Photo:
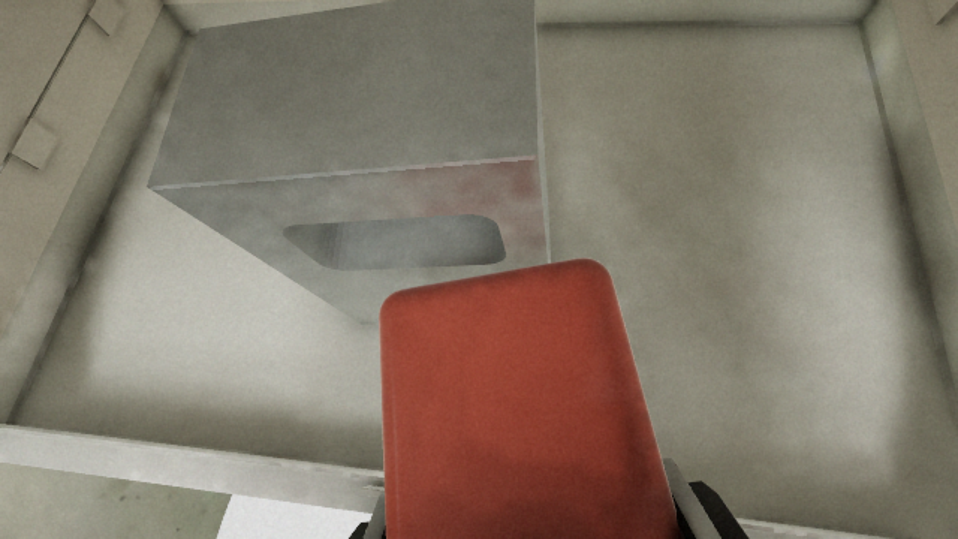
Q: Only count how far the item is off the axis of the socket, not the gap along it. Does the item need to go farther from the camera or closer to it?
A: Farther from the camera, by 5 mm.

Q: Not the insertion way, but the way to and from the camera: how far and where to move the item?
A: 5 mm farther from the camera

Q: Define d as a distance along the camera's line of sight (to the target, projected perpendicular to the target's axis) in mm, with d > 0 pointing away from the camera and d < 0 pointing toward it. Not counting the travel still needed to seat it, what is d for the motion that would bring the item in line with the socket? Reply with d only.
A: 5

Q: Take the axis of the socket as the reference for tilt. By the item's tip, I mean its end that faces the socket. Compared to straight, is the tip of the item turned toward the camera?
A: No

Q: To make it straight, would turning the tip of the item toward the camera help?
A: Yes

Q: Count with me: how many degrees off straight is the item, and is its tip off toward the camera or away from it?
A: 5 degrees, away from the camera.

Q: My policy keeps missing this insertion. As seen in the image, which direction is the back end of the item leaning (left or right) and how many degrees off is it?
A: Right, 8 degrees

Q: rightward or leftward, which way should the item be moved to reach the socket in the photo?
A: leftward

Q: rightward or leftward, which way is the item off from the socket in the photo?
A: rightward

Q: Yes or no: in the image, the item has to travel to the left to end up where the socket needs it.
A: Yes
